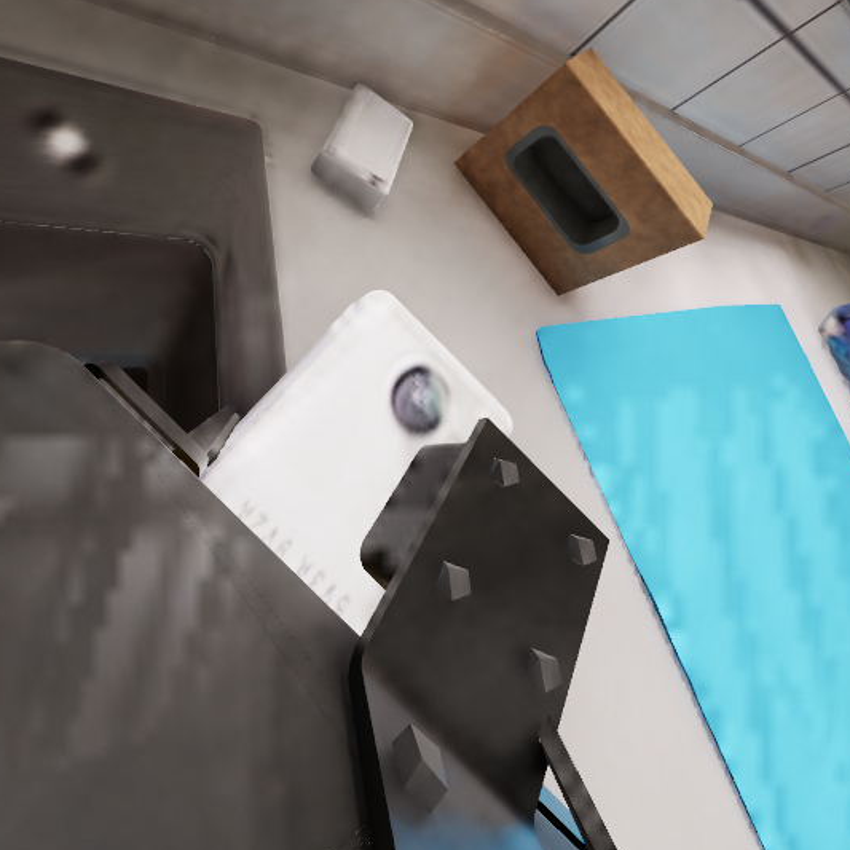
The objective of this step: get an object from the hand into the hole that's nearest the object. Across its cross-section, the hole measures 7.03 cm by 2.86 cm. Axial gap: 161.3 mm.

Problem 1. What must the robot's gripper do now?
Swing the object's rear end 4° to the right and 16° toward the top of the picture, pivoting on its leading end. Move the object 2 mm to the left and 1 mm toward the top of the picture. Then guide it straight in.

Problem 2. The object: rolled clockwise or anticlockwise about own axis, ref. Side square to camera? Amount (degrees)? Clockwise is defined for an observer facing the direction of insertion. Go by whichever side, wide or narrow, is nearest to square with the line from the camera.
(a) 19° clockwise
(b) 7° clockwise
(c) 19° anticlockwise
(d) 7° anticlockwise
a
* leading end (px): [437, 353]
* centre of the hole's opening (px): [564, 192]
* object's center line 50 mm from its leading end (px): [348, 465]
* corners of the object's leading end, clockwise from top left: [366, 299], [388, 285], [516, 415], [479, 412]
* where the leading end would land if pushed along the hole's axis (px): [567, 194]
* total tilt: 16°
